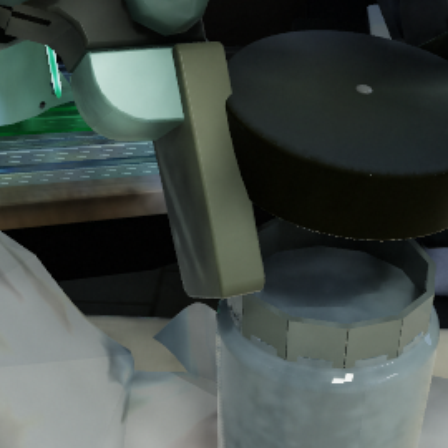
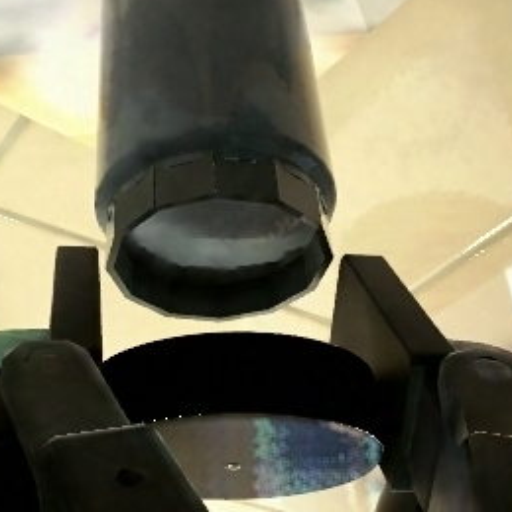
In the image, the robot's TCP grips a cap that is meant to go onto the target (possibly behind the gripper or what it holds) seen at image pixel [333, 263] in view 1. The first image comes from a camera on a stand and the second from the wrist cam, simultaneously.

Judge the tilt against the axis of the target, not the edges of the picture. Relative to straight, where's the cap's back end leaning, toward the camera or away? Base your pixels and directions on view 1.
It's leaning toward the camera.

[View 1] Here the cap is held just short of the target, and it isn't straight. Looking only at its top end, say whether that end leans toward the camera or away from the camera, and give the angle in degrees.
Toward the camera, 6.3°

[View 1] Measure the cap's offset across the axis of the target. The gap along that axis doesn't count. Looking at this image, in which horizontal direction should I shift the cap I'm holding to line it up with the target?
To the left.

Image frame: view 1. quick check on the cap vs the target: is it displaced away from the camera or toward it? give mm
toward the camera, 1 mm

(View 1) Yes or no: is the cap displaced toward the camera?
Yes

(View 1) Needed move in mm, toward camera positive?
-1 mm

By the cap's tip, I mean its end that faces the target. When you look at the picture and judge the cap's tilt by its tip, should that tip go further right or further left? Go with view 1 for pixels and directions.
The tip should go further right.
